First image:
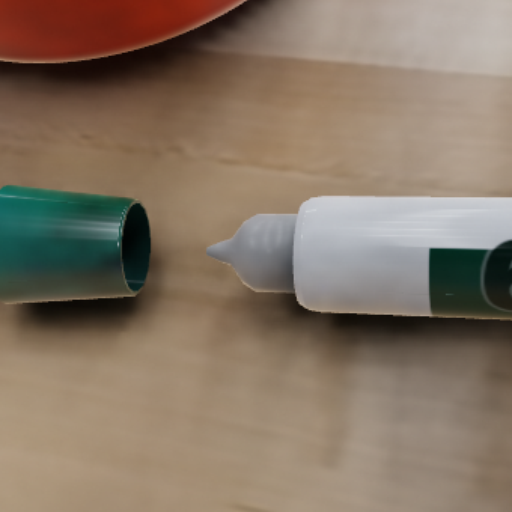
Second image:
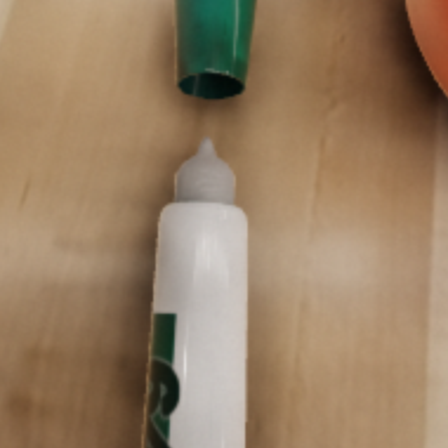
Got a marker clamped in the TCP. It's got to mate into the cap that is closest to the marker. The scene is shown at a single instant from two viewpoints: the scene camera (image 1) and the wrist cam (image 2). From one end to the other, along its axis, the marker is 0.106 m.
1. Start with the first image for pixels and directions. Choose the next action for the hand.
It's lined up and straight, so slide it straight in.
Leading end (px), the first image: (207, 251)
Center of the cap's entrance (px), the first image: (136, 247)
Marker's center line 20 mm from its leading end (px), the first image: (336, 254)
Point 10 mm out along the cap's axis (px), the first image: (197, 248)
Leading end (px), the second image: (206, 137)
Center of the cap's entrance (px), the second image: (211, 86)
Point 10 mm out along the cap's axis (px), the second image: (209, 130)
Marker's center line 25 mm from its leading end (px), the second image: (201, 261)
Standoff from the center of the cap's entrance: 11.6 mm
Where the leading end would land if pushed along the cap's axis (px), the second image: (209, 86)
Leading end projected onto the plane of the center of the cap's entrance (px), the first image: (135, 249)
